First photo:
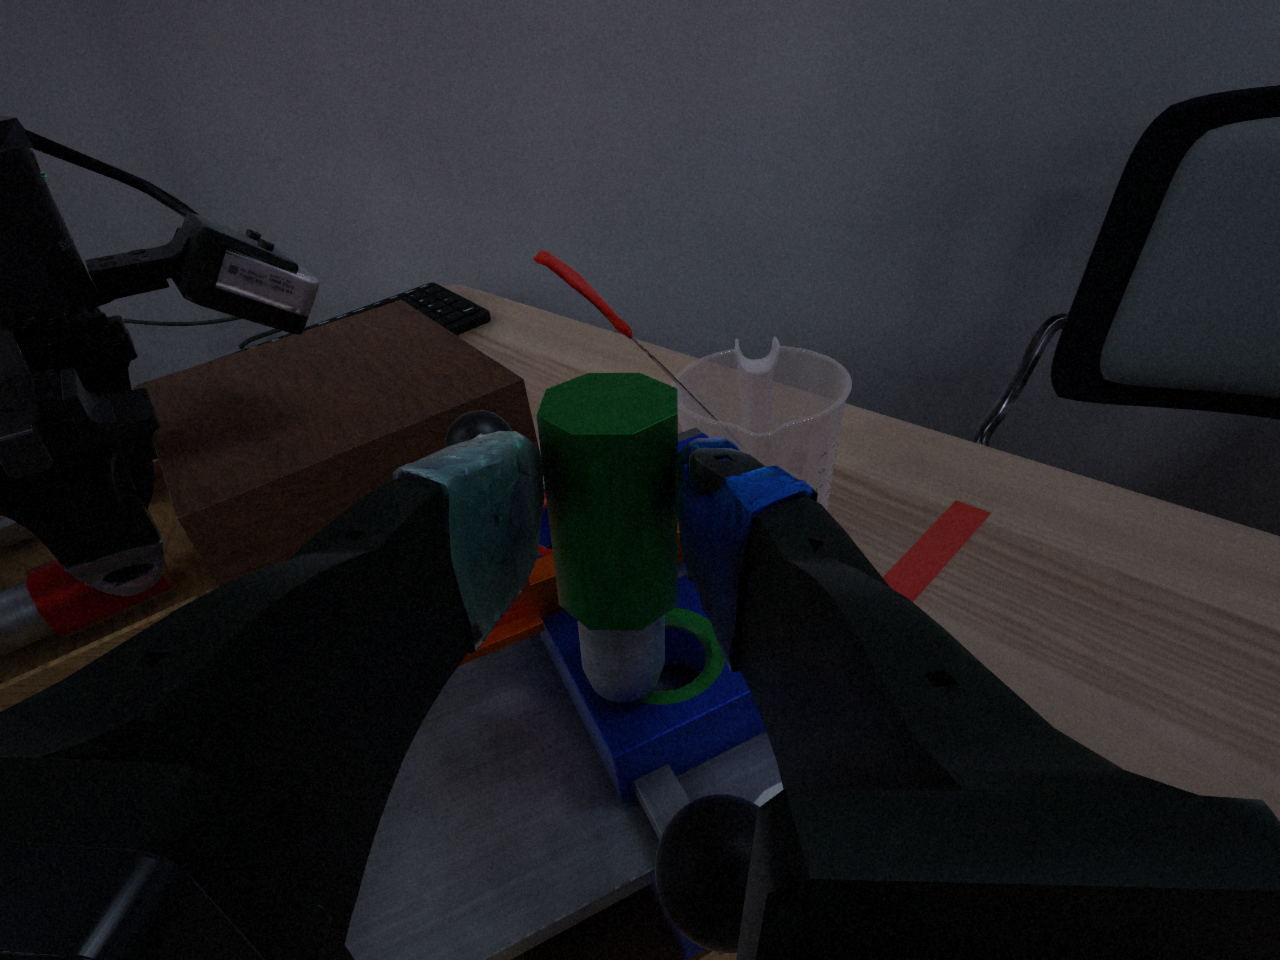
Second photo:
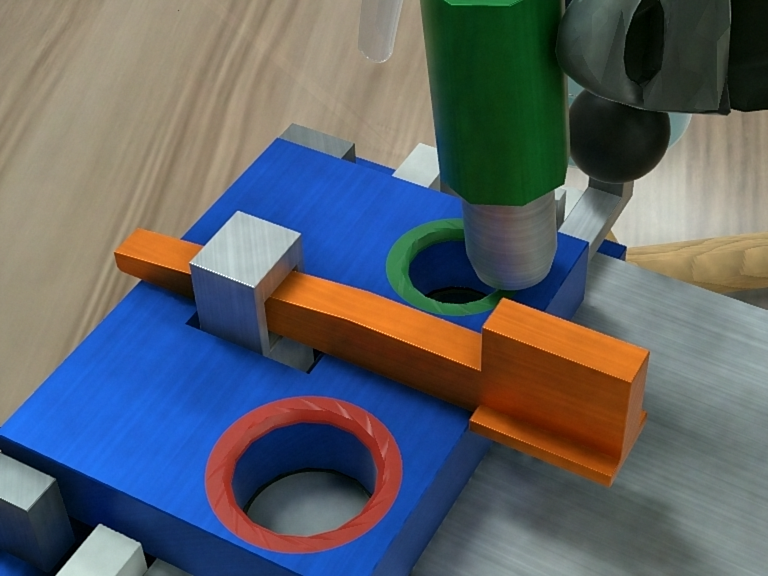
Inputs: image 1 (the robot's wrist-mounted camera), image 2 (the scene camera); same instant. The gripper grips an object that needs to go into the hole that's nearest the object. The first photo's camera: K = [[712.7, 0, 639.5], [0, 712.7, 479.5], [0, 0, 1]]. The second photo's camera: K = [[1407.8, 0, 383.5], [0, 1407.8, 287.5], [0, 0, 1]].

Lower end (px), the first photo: [624, 675]
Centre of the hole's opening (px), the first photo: [663, 652]
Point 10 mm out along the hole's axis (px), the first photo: [659, 620]
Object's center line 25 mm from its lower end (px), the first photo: [619, 583]
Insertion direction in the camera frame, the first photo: [0.11, 0.81, 0.57]
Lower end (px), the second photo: [512, 265]
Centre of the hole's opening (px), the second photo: [456, 265]
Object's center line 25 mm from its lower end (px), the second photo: [505, 160]
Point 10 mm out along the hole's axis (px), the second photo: [456, 226]
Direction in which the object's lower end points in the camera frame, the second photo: [0.12, 0.73, 0.67]
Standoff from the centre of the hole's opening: 2.0 mm
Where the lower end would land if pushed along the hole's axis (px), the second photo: [512, 273]
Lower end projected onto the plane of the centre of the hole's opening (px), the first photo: [625, 682]
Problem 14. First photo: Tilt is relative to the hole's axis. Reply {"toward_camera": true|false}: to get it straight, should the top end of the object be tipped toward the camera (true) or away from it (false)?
{"toward_camera": true}
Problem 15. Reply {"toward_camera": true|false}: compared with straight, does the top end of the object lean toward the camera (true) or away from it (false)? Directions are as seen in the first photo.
{"toward_camera": false}
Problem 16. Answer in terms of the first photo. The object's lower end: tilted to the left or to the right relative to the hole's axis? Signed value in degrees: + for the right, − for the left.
-5
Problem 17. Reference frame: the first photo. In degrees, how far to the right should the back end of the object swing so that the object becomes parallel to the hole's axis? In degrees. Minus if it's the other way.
-5
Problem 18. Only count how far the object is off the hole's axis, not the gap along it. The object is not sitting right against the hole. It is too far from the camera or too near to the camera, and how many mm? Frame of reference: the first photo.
Too near to the camera, by 6.2 mm.
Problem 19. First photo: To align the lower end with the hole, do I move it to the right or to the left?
Right
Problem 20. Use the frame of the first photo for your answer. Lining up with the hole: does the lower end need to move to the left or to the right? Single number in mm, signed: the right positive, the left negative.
9.0
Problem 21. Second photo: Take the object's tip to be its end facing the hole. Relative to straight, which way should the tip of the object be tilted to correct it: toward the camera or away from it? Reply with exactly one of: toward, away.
away
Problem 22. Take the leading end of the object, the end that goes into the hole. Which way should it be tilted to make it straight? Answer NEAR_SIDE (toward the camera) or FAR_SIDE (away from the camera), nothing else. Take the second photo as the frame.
FAR_SIDE
